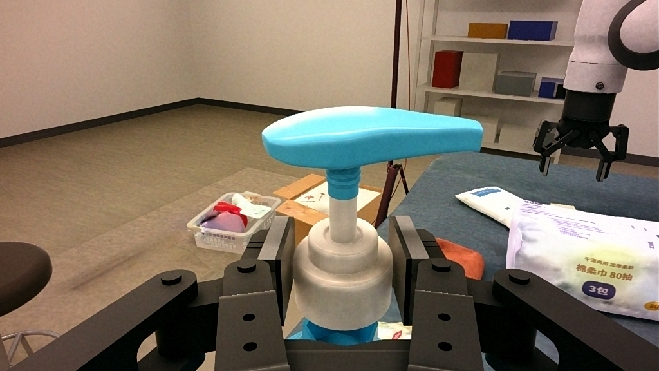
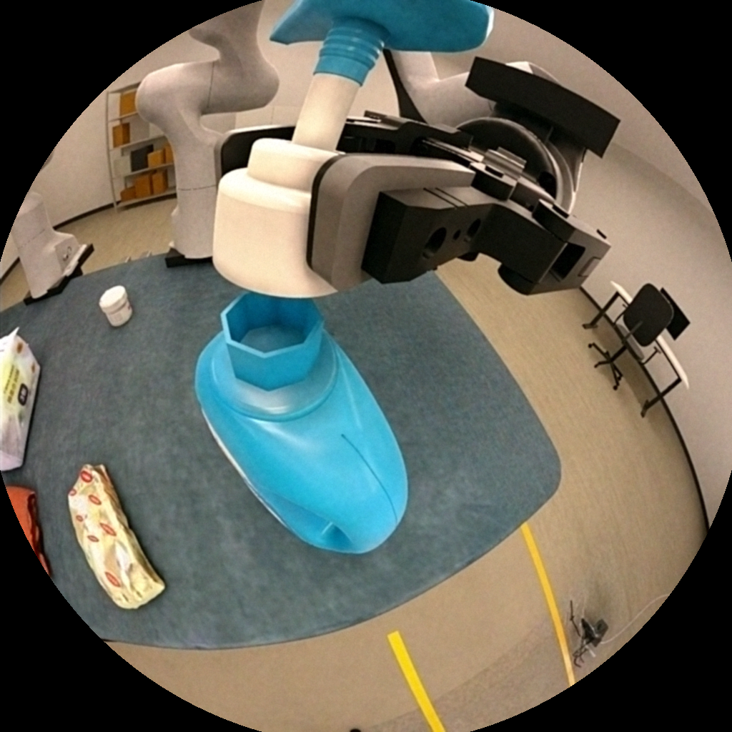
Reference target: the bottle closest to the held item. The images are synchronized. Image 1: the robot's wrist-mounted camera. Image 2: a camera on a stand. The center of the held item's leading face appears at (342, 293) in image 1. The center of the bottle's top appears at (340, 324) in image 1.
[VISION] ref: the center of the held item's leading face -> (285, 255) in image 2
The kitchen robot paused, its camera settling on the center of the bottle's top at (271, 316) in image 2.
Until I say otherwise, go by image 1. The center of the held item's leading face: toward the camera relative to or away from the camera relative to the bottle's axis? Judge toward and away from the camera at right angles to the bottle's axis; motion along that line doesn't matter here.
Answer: Toward

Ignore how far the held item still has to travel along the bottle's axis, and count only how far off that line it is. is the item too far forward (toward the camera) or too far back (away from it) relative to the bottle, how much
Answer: too far forward, 4.3 mm

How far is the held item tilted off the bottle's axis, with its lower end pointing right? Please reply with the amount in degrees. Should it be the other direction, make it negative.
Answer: 1.5

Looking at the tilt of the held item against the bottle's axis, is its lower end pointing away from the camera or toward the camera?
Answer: Away

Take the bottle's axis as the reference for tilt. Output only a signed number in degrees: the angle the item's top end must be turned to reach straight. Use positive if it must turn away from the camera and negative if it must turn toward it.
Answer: 7.4
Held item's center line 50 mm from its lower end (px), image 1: (343, 173)
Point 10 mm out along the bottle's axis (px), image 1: (341, 303)
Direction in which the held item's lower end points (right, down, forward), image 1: [0.01, 0.87, 0.48]
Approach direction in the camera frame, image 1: [-0.02, 0.93, 0.37]
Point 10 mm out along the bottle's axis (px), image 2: (270, 287)
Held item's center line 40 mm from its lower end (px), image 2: (332, 92)
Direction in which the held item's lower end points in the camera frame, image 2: [-0.33, 0.64, 0.70]
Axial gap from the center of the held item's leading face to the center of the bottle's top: 17.8 mm
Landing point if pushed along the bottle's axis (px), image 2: (283, 309)
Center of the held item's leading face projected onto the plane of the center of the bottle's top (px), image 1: (341, 331)
